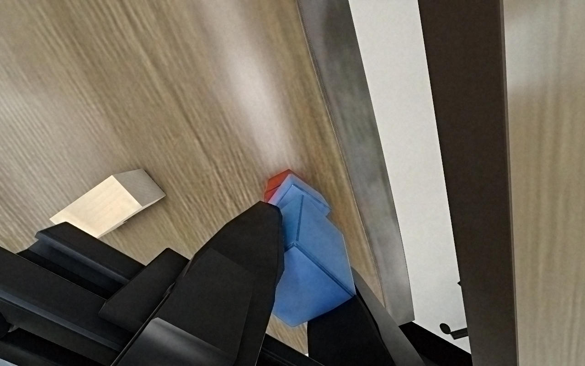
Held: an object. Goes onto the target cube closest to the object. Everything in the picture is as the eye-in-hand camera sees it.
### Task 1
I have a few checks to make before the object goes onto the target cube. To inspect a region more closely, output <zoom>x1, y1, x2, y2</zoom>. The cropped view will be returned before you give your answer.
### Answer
<zoom>220, 150, 420, 350</zoom>
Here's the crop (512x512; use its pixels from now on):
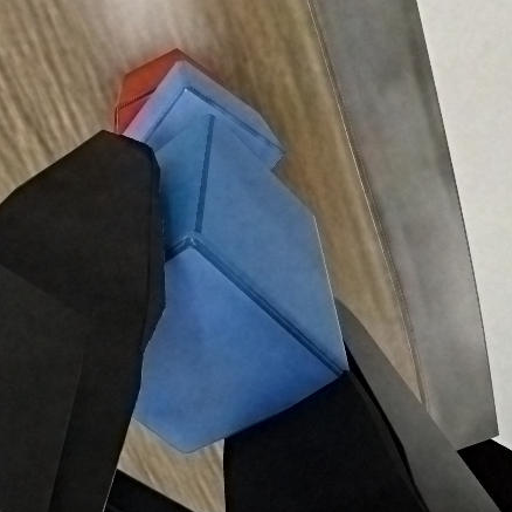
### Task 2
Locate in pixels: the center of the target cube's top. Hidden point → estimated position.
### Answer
[196, 171]
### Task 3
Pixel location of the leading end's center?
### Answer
[204, 209]
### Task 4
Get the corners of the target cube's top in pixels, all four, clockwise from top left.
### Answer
[186, 81], [288, 154], [206, 253], [104, 189]
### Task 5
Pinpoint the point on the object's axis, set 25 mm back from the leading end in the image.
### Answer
[190, 331]
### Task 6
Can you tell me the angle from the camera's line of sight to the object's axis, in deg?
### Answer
39°
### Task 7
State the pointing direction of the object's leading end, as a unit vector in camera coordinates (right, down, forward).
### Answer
[0.11, -0.39, 0.91]
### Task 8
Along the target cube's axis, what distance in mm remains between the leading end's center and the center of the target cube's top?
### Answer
15 mm
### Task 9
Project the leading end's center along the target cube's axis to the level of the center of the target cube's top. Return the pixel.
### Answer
[196, 173]
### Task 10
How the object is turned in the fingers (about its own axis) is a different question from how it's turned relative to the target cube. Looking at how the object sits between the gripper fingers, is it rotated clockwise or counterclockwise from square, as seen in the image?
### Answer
Clockwise
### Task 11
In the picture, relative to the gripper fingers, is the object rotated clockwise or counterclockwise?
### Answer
It's rotated clockwise.
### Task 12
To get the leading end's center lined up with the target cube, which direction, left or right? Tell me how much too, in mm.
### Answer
0 mm
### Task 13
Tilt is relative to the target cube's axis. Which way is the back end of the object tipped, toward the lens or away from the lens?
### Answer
Away from the lens
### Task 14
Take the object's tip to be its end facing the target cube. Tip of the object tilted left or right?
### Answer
Right
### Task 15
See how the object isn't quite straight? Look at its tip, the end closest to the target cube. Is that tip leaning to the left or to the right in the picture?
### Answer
Right
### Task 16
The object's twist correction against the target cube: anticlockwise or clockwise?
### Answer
The twist correction is anticlockwise.
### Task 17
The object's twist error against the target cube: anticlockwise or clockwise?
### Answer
The twist error is clockwise.
